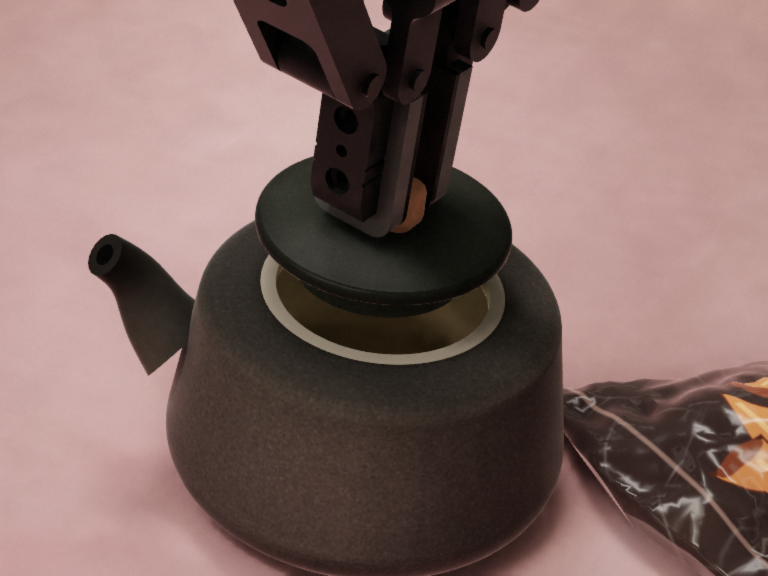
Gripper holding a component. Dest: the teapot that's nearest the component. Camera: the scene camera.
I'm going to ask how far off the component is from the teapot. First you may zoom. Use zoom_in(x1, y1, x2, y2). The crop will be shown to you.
zoom_in(180, 110, 590, 520)
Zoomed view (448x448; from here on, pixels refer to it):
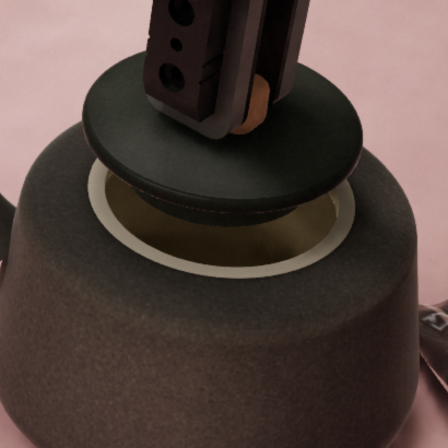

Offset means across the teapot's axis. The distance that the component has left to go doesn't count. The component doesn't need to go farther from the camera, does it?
No, it doesn't.

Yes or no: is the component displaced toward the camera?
No

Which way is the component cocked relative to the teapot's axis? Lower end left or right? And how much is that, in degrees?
0°

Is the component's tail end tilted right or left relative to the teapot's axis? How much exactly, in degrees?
0°
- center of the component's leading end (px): (217, 168)
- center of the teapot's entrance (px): (222, 192)
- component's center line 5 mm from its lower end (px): (219, 149)
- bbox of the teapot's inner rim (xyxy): [105, 125, 338, 266]
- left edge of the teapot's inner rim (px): (104, 178)
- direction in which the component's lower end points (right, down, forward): [-0.10, 0.80, 0.59]
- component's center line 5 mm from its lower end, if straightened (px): (219, 149)
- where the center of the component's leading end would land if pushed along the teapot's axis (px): (215, 182)
